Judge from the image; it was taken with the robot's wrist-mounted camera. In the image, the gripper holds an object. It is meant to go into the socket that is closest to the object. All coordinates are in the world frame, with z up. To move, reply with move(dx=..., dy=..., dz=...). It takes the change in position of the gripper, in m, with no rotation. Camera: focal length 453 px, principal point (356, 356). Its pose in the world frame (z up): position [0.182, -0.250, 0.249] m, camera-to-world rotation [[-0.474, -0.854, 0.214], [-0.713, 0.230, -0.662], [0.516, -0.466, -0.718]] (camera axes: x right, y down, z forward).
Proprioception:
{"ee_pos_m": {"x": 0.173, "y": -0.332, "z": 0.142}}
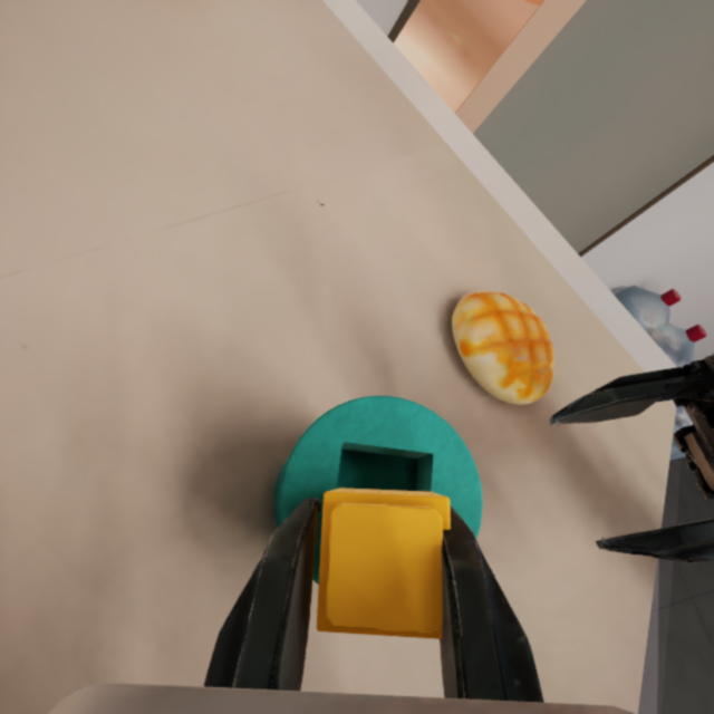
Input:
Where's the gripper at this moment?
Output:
{"x": 0.173, "y": -0.332, "z": 0.142}
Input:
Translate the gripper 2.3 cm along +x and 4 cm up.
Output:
move(dx=0.023, dy=0.000, dz=0.040)
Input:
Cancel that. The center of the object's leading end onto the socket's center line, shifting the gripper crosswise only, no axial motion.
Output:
move(dx=0.012, dy=-0.007, dz=0.004)
